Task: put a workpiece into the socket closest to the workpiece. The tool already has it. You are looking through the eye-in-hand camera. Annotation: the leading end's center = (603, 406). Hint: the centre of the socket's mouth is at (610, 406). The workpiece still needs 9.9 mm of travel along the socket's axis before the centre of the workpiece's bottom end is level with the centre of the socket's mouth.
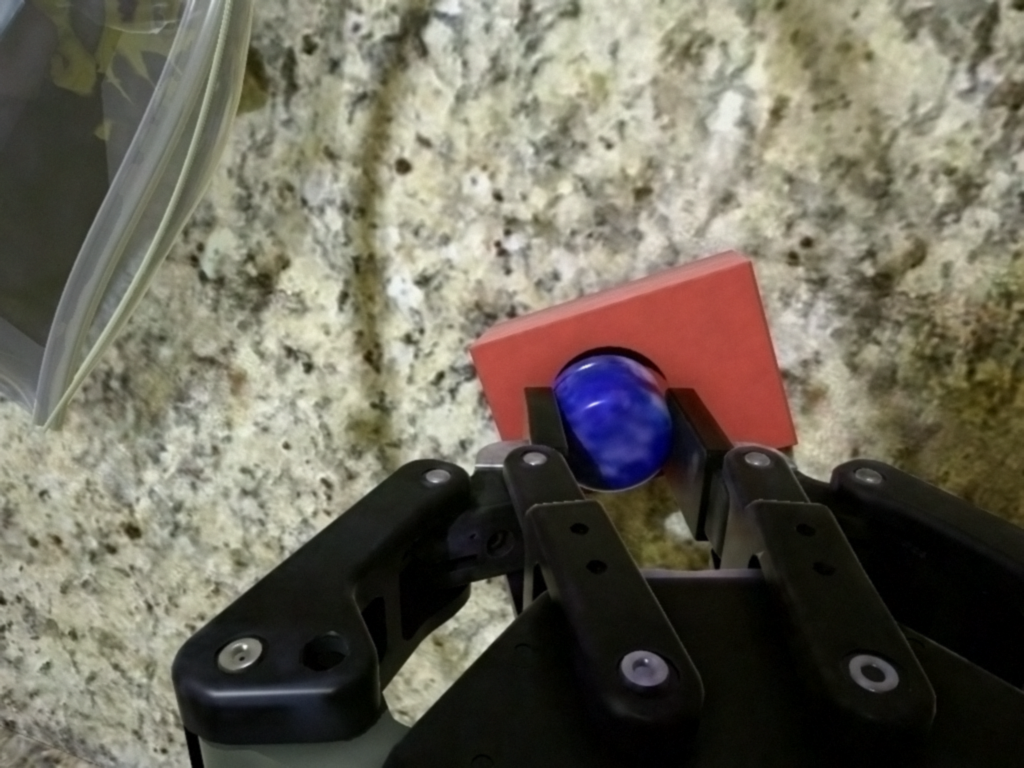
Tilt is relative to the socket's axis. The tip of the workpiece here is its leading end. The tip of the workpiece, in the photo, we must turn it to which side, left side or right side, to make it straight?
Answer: right
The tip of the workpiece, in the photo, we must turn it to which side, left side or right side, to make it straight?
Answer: right
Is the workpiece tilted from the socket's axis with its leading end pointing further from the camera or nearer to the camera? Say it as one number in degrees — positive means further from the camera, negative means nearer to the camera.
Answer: -14
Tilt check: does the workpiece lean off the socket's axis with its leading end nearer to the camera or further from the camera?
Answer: nearer
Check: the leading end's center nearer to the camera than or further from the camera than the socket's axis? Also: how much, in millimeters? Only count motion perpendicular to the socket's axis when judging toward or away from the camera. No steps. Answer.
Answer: nearer, 3.0 mm
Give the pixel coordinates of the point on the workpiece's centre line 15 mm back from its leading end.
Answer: (611, 439)
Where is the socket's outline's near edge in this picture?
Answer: (617, 346)
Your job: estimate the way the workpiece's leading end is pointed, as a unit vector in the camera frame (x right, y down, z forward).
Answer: [-0.02, -0.51, 0.86]
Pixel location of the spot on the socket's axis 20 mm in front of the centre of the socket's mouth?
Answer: (607, 430)
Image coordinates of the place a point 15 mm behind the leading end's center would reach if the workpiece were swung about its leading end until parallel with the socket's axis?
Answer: (600, 424)
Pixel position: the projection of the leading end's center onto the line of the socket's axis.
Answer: (609, 417)
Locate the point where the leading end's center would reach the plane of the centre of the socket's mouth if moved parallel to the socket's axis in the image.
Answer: (604, 395)
